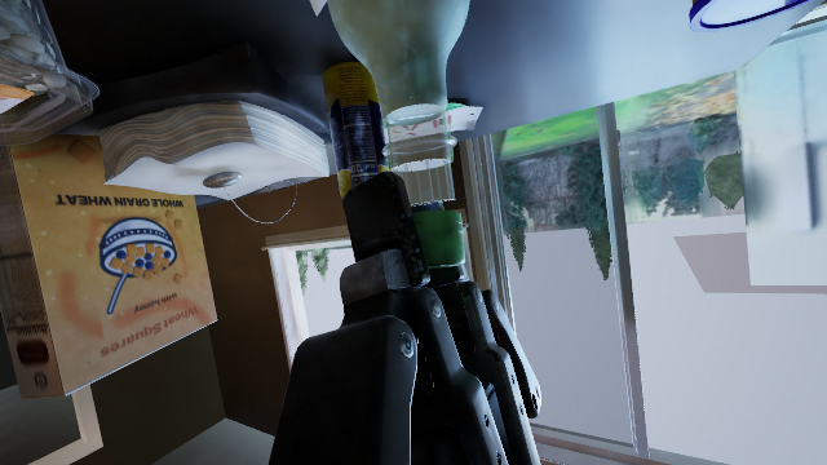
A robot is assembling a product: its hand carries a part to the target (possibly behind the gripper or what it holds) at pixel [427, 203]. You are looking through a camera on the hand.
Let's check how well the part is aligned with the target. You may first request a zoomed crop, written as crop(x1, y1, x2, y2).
crop(360, 180, 500, 320)
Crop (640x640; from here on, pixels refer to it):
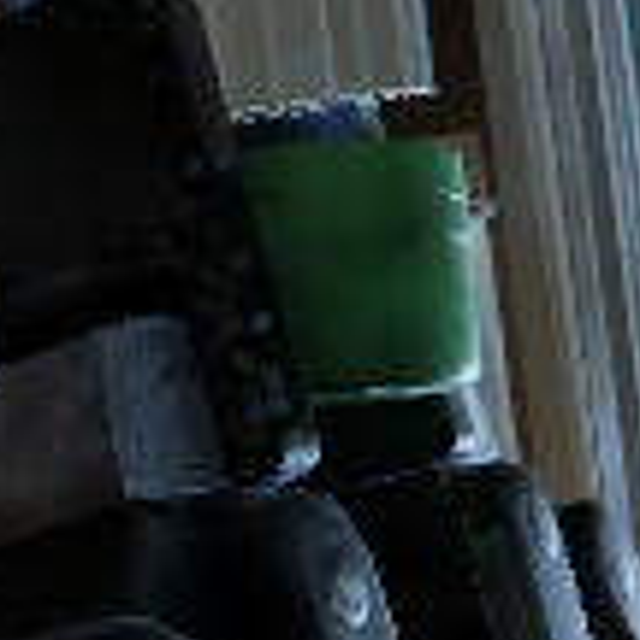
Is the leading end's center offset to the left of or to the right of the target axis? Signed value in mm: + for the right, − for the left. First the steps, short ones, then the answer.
Leading end at [292, 178], target at [305, 107]
Gap along the axis ≈ 5.3 mm
Pushed straight on, it lands at [283, 110]
Its miss has a component of 21.8 px to the left
Scale that way ≈ 12.97 px/mm
Offset = 21.8 / 12.97 = 1.7 mm
Final answer: -1.7
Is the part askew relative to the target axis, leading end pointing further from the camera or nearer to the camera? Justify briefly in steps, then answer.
If it were straight, the part would be seen about 91° from end-on
It's seen about 79° from end-on
Its back end leans 91 - 79 = 12° nearer to the camera, so its leading end points further from the camera
Final answer: further
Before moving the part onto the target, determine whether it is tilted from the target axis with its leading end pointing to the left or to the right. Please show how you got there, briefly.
Leading end at [292, 178]
10 mm back along its center line: [305, 305]
If it were straight, that would be at [310, 304]
The difference has a component of 4.5 px to the left
At about 13.01 px/mm, that's 4.5 / 13.01 = 0.3 mm
Its back end leans asin(0.3 / 10) = 2° that way, so its leading end points to the right
Final answer: right
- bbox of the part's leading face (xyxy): [125, 137, 461, 210]
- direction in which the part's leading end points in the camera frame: [-0.09, -0.98, 0.15]
